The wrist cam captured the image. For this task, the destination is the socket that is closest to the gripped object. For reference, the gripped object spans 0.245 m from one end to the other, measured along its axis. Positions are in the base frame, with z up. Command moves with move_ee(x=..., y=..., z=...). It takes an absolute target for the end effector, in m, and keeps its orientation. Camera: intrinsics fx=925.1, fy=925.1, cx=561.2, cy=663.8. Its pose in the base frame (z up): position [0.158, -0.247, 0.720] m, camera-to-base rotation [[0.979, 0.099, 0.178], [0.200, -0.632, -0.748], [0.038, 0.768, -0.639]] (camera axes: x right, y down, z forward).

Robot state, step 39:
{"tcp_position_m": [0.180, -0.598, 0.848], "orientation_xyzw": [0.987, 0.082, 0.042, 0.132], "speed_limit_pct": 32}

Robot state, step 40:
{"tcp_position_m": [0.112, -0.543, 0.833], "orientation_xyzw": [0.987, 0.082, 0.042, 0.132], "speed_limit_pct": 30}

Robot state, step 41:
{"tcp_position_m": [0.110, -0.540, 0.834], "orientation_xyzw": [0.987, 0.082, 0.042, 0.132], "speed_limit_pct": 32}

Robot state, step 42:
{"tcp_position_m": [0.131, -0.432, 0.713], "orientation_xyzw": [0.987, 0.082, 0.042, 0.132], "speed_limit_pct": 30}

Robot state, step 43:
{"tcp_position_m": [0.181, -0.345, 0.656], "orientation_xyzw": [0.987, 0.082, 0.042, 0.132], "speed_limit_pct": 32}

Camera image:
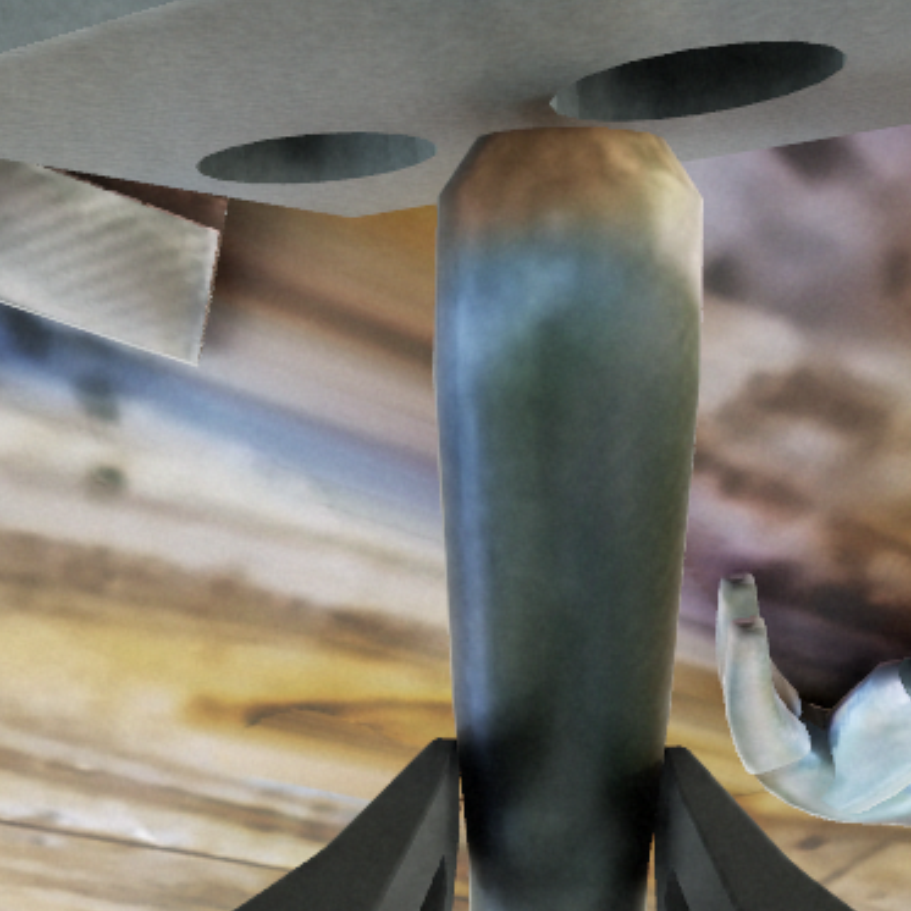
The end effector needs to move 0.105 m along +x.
move_ee(x=0.286, y=-0.345, z=0.656)
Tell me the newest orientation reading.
[0.987, 0.082, 0.042, 0.132]
